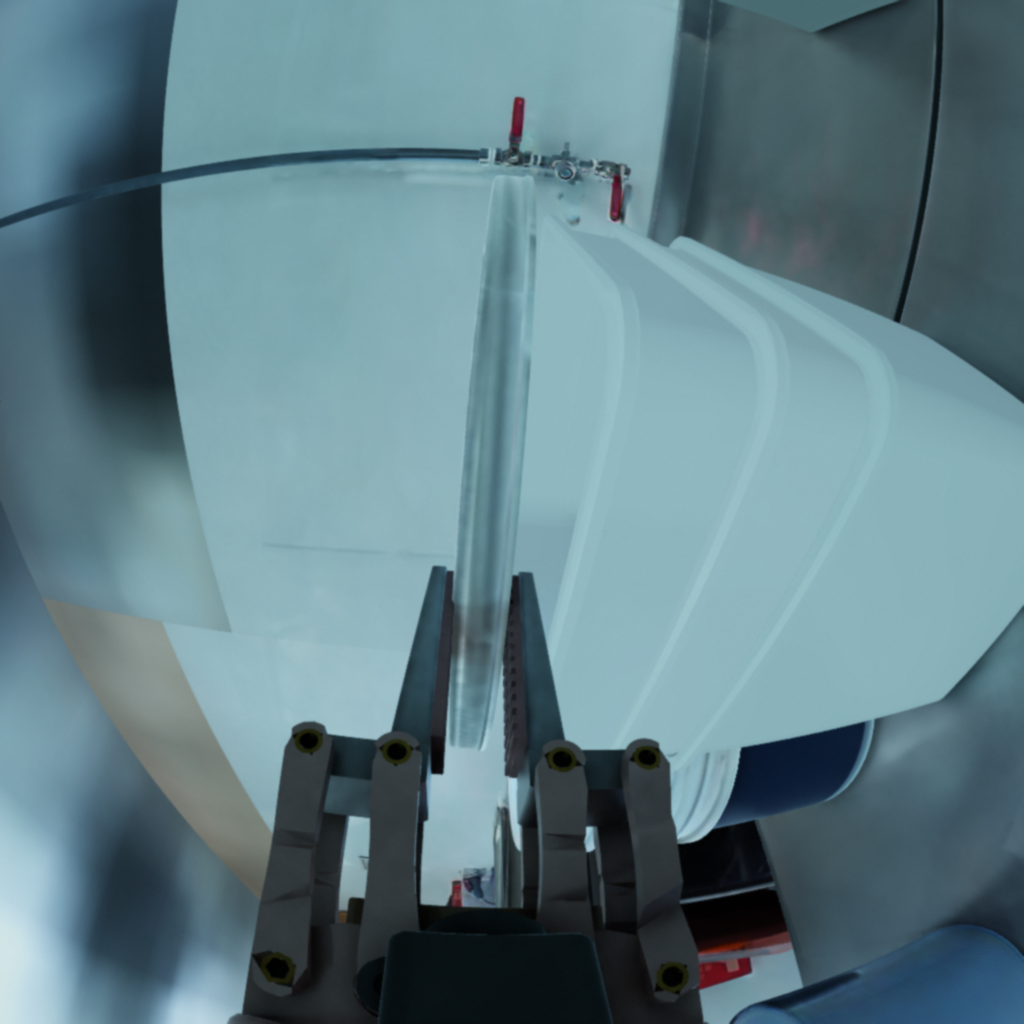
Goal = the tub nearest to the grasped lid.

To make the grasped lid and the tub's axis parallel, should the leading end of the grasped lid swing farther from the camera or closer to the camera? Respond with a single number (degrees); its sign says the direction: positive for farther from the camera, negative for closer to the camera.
0
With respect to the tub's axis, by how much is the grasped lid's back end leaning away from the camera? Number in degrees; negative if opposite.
0
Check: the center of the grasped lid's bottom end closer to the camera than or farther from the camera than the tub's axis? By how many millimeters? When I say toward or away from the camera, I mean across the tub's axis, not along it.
Unclear from this view: somewhere between 0.0 mm and 20.0 mm farther. I'd look again from closer, or from another side.
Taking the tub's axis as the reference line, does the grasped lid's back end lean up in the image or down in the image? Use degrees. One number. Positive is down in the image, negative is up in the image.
0
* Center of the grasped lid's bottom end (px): x=498, y=462
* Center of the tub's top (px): x=530, y=469
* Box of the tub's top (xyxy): [504, 210, 628, 789]
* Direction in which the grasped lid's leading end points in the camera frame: [0.99, 0.08, 0.08]
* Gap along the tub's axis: 16.4 mm
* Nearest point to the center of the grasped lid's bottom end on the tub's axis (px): x=498, y=467
